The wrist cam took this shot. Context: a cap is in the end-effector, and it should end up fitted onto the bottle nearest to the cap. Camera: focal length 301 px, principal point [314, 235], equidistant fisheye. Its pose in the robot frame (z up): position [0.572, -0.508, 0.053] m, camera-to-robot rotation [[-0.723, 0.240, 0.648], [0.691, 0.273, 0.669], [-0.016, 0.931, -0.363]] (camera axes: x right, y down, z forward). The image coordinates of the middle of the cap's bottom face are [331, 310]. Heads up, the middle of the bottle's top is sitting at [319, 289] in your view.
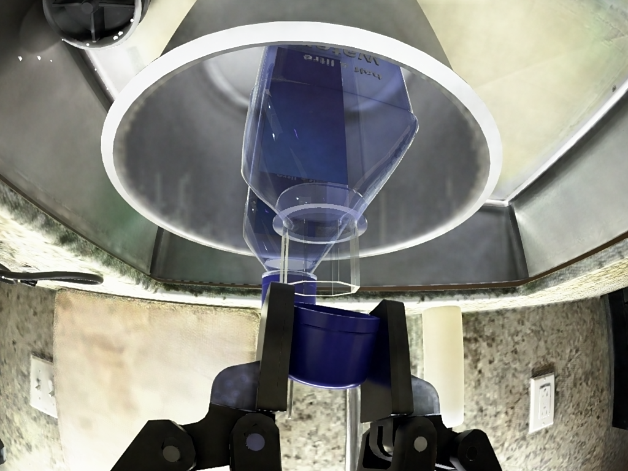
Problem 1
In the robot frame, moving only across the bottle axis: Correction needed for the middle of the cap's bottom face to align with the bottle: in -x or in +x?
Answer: +x

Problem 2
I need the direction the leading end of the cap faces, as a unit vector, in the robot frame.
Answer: [-0.26, -0.04, -0.97]

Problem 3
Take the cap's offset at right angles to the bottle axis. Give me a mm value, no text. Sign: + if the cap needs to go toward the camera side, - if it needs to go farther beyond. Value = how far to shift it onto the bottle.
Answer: 3.7

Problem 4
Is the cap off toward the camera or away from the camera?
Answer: away from the camera

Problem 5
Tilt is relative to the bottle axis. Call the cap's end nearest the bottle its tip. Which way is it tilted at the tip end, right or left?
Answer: right

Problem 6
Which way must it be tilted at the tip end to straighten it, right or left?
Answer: left

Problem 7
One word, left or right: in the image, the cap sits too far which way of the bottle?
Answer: right

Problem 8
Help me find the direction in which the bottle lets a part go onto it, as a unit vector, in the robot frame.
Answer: [0.00, 0.00, -1.00]

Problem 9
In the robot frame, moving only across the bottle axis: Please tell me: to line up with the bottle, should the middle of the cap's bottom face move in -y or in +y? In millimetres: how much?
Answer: -y, 5.5 mm

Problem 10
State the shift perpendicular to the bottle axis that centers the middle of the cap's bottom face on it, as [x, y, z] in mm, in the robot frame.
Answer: [0.7, -5.5, 0.0]

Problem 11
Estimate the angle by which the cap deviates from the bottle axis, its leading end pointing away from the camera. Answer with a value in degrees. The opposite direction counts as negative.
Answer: -12

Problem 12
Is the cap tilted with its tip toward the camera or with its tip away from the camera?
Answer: It's tilted 12° with its tip toward the camera.
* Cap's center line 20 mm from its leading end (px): [320, 368]
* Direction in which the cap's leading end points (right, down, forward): [0.18, -0.97, 0.16]
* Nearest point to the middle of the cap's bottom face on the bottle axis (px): [318, 308]
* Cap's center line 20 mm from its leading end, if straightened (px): [331, 371]
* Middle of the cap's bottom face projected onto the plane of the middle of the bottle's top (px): [332, 291]
